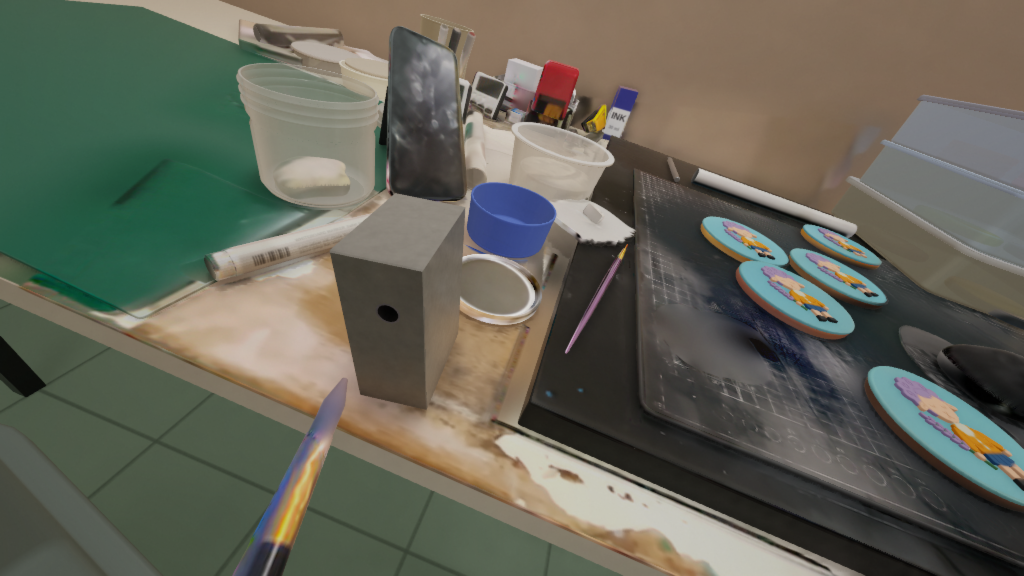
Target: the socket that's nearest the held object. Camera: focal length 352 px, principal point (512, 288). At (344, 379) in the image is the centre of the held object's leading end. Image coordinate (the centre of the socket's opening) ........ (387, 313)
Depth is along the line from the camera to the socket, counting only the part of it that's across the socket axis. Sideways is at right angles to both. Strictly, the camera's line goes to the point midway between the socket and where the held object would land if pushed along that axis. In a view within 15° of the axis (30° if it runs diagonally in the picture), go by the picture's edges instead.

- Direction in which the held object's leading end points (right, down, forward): [-0.06, -0.55, 0.83]
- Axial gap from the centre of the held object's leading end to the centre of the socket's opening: 28.0 mm
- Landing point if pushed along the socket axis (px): (382, 324)
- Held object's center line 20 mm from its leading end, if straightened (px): (308, 432)
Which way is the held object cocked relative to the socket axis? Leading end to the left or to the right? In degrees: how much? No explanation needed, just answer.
9 degrees left
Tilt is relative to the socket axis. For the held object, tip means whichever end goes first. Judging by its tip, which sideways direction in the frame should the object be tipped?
Right
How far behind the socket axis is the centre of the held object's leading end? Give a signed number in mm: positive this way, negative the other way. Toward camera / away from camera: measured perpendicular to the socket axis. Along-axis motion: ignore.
7.7
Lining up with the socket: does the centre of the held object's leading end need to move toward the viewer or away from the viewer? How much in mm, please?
7.7 mm toward
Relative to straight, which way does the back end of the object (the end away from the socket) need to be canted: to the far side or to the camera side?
Far side
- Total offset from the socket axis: 7.7 mm
